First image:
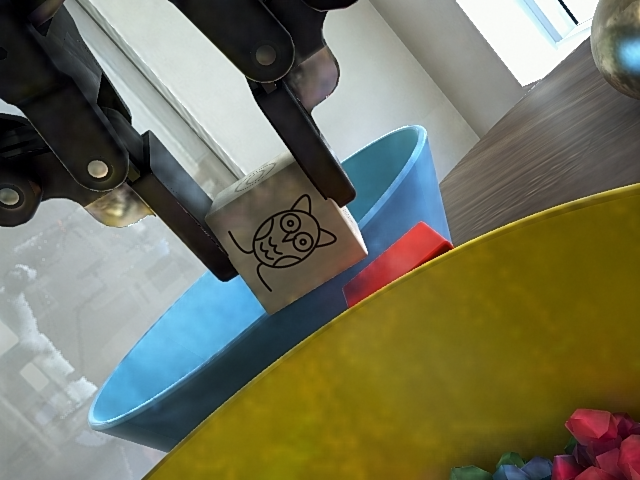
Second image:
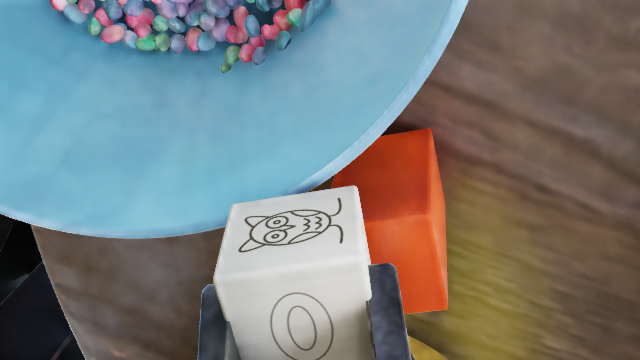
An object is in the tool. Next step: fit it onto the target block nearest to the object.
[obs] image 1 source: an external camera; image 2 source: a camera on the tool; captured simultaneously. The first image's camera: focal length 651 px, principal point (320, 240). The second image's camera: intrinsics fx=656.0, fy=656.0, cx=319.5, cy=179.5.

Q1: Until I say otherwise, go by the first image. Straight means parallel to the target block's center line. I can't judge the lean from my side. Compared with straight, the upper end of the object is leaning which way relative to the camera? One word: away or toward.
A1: toward
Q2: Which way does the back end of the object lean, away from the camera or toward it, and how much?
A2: Toward the camera, 5 degrees.
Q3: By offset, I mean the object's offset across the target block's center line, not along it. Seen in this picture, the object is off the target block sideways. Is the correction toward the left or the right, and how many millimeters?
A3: Toward the right, 14.3 mm
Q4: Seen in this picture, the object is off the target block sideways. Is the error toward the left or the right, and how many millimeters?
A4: Toward the left, 14.3 mm
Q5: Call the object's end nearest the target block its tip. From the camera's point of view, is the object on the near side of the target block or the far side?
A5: The far side.
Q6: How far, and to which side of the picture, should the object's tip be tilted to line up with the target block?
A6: 8° to the right
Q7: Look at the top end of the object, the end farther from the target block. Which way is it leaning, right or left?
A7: Right
